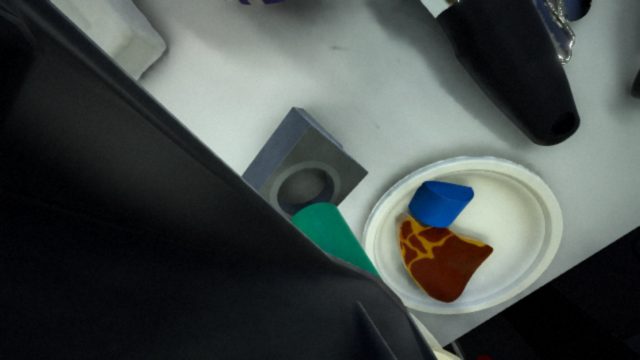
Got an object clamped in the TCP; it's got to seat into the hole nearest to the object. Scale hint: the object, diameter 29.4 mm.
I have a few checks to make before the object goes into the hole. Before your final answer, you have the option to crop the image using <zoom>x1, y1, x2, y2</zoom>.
<zoom>260, 150, 380, 270</zoom>
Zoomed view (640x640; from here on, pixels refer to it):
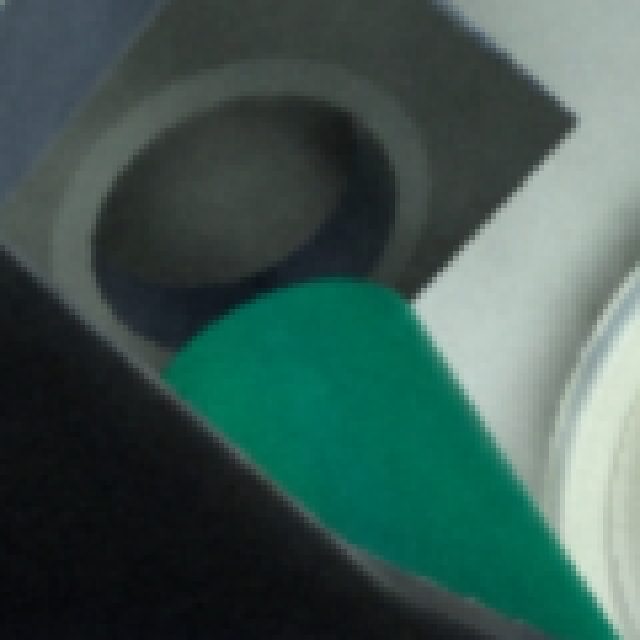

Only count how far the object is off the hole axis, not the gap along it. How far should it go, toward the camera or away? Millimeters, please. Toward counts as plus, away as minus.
+13.0 mm

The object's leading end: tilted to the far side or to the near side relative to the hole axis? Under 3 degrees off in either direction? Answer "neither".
near side

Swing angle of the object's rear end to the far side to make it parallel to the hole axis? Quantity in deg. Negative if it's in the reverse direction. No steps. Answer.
-6.2

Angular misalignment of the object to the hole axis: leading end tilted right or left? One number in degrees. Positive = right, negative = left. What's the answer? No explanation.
-0.3
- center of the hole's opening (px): [251, 234]
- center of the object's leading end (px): [288, 385]
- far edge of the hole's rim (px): [298, 334]
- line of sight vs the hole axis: 40.1 degrees
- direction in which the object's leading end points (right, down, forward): [-0.37, -0.59, 0.71]
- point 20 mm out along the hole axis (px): [320, 372]
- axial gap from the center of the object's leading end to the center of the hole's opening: 8.2 mm
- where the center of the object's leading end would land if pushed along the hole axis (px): [263, 332]
